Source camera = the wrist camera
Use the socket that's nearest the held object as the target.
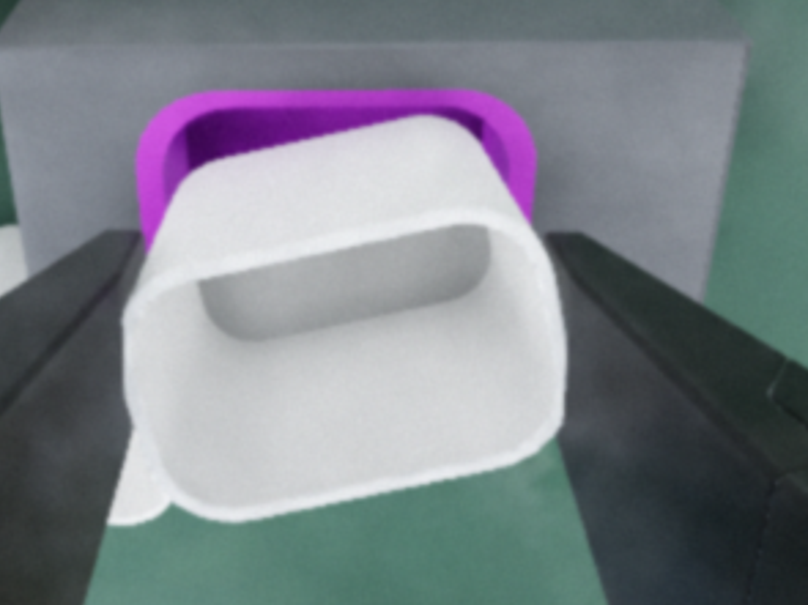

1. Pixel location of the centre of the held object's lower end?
(337, 234)

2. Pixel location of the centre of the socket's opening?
(336, 210)

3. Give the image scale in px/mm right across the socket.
7.3

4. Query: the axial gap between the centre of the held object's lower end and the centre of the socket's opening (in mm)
5.7

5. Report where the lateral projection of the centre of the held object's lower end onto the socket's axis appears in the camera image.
(337, 233)

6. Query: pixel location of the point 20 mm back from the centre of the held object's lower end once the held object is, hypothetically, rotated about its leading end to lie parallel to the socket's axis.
(340, 325)

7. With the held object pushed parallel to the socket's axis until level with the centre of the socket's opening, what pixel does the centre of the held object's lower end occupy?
(337, 212)

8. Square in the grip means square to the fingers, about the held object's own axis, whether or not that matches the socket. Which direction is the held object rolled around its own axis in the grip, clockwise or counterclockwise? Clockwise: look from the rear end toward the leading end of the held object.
counterclockwise

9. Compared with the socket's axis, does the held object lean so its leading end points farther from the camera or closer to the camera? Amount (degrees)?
14 deg farther

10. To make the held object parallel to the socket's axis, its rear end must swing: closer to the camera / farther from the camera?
farther

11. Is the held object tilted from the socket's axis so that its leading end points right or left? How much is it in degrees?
1 deg left

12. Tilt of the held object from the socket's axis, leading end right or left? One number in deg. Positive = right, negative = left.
-1

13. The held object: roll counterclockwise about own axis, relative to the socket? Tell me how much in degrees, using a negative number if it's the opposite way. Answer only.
12

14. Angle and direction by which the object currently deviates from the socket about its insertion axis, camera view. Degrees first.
12° counterclockwise
